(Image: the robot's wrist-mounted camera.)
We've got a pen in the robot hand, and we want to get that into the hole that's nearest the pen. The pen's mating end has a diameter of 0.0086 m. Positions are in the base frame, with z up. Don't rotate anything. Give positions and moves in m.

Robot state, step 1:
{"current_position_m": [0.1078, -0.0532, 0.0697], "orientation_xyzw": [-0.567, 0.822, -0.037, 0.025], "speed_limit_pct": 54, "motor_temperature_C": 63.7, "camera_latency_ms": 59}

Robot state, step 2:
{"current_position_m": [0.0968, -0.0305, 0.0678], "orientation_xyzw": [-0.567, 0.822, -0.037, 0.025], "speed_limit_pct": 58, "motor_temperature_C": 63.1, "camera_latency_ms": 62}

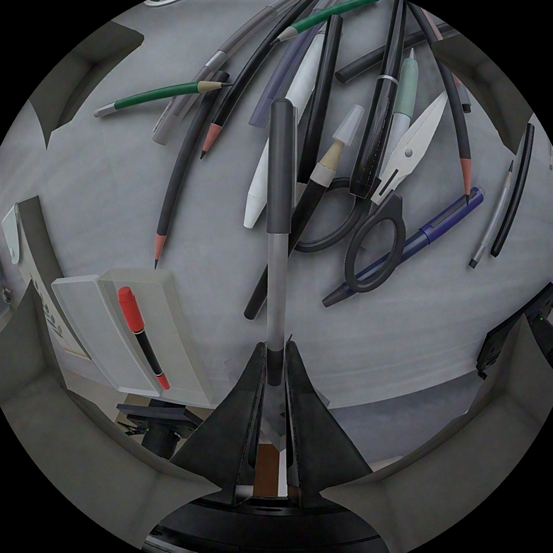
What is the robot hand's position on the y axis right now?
-0.0305 m
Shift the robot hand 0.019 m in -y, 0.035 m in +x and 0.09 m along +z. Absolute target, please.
[0.1318, -0.0495, 0.1578]
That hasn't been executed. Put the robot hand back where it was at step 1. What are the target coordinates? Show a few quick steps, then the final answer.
Now at [0.0968, -0.0305, 0.0678]
Move by [0.0110, -0.0227, 0.0019]
x: 0.0968 + 0.0110 = 0.1078
y: -0.0305 - 0.0227 = -0.0532
z: 0.0678 + 0.0019 = 0.0697
Final answer: [0.1078, -0.0532, 0.0697]
